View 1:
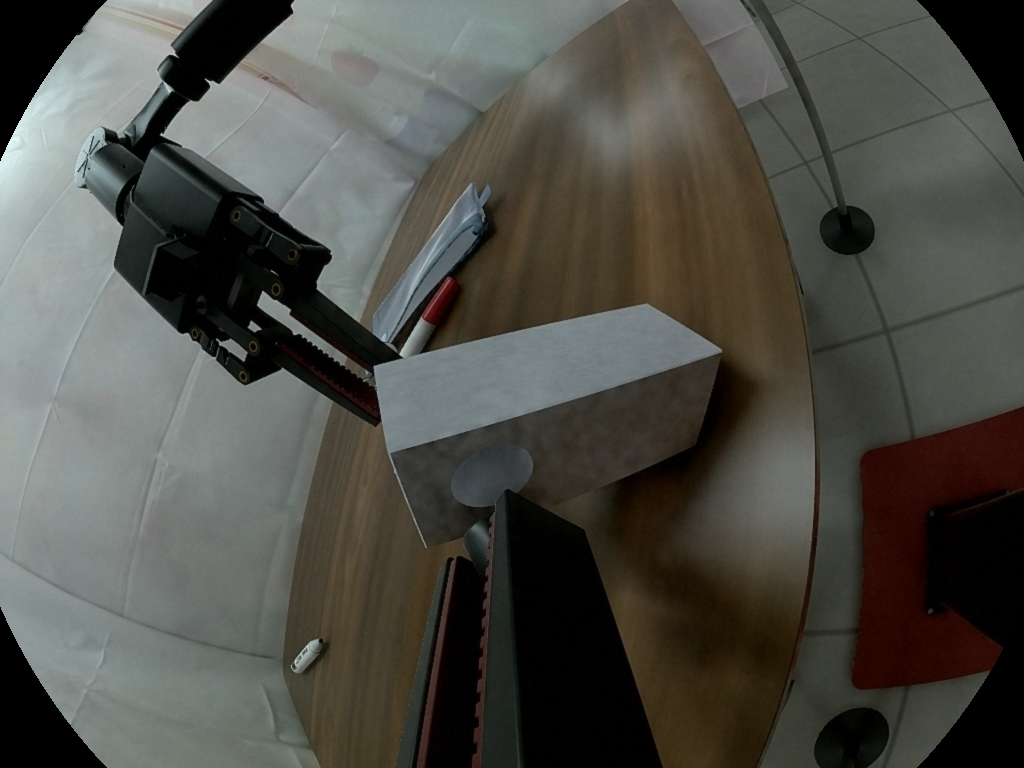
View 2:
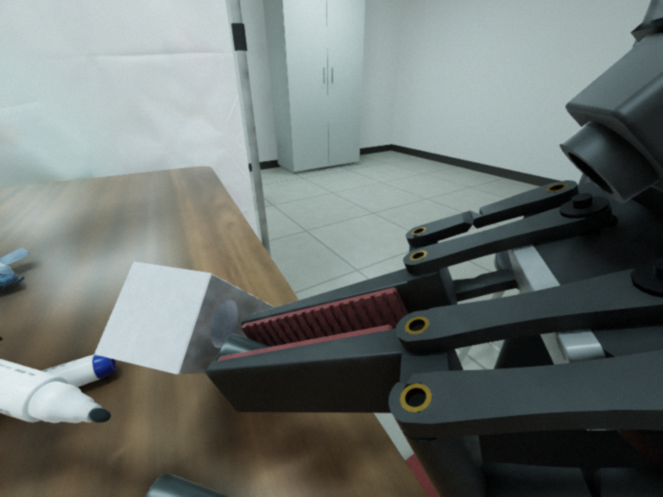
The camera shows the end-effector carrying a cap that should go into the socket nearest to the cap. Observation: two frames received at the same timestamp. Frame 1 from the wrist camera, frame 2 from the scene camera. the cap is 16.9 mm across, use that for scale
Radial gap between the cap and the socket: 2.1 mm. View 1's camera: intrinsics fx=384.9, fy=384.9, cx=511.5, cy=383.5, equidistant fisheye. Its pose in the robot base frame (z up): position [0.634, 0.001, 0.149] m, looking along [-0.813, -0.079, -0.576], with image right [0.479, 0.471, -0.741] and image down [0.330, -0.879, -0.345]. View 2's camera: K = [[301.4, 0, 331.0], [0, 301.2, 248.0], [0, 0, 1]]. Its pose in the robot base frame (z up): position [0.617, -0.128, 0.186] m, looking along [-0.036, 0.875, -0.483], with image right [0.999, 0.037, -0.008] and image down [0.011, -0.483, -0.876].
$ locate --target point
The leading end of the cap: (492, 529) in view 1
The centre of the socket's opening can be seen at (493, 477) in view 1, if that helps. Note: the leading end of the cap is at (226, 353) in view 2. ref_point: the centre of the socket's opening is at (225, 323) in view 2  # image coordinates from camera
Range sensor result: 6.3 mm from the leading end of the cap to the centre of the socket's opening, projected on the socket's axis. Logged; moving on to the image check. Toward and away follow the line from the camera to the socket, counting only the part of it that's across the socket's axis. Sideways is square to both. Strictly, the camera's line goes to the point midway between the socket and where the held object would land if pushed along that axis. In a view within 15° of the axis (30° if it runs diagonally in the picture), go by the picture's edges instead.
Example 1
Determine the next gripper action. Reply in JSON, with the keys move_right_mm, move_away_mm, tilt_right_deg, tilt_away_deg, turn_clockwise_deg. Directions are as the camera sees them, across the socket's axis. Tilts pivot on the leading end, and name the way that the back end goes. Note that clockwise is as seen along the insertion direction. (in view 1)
{"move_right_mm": 5.6, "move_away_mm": -11.1, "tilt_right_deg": -6, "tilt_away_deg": -7, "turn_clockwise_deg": 0}
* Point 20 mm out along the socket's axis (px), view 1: (525, 541)
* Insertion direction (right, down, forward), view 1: [-0.37, -0.51, 0.78]
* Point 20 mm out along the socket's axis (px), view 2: (266, 331)
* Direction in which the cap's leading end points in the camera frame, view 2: [-0.96, -0.26, 0.14]
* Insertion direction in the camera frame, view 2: [-0.97, -0.11, 0.22]
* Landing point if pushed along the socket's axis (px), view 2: (212, 350)
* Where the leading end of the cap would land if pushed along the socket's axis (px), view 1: (484, 511)
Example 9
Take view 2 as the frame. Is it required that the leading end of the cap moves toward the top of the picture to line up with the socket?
Yes
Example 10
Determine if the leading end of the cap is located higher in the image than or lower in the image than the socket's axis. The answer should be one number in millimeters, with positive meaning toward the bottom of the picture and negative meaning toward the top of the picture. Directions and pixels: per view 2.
12
